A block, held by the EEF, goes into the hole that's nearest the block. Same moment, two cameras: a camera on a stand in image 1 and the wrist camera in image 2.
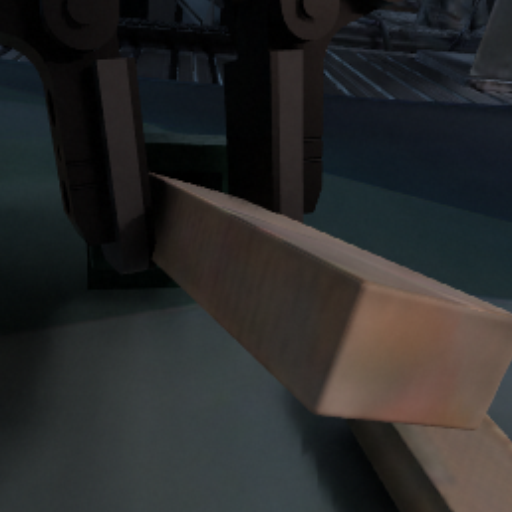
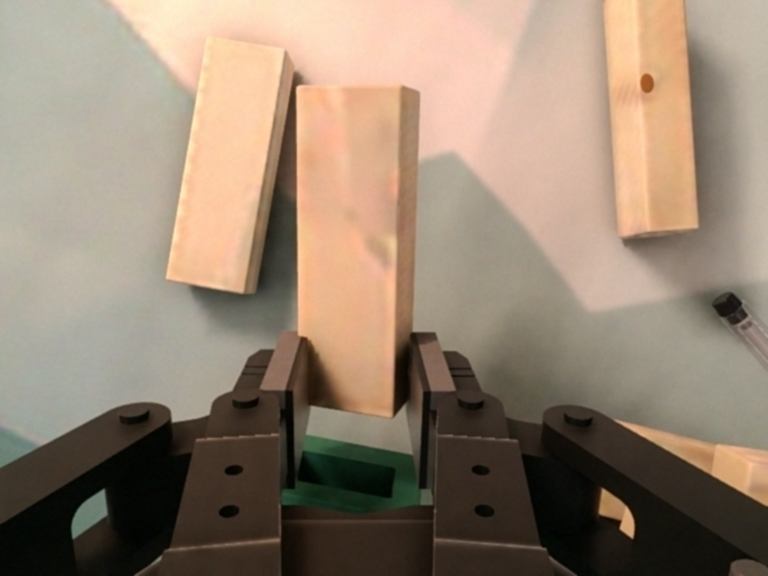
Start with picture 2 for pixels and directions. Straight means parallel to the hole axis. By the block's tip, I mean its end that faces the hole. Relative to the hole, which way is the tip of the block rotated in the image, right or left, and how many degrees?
Right, 8.3 degrees

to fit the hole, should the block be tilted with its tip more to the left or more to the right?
left

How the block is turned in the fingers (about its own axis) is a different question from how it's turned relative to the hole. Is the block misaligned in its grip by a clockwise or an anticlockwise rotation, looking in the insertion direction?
Clockwise

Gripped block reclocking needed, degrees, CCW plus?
+20.9°

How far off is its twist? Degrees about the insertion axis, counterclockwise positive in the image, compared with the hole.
-14.5

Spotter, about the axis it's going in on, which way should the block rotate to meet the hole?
Counterclockwise

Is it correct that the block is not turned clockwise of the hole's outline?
No
